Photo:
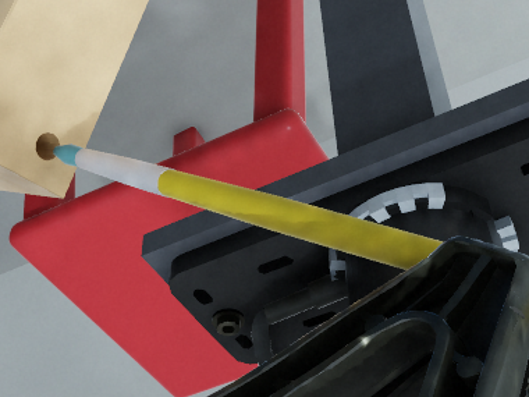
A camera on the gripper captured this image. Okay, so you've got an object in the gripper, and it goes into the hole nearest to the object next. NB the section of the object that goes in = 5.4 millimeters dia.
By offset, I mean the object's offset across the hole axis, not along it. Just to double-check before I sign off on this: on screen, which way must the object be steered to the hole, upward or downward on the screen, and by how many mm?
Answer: Upward, 0.8 mm

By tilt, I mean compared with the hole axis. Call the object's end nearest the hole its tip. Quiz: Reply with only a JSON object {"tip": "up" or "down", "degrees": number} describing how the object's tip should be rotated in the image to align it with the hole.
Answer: {"tip": "down", "degrees": 6}

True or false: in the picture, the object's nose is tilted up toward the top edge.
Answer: True

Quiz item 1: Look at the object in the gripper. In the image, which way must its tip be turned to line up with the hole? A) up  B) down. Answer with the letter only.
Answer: B

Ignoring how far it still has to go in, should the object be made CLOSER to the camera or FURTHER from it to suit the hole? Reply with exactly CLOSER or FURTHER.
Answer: CLOSER

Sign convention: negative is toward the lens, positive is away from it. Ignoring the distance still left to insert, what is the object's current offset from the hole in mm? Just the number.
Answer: 1.4

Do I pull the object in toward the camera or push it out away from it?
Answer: Pull it in toward the camera, 1.4 mm.

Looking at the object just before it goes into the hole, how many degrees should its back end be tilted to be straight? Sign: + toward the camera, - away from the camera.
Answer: -5°

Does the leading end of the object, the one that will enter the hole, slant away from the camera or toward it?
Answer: away
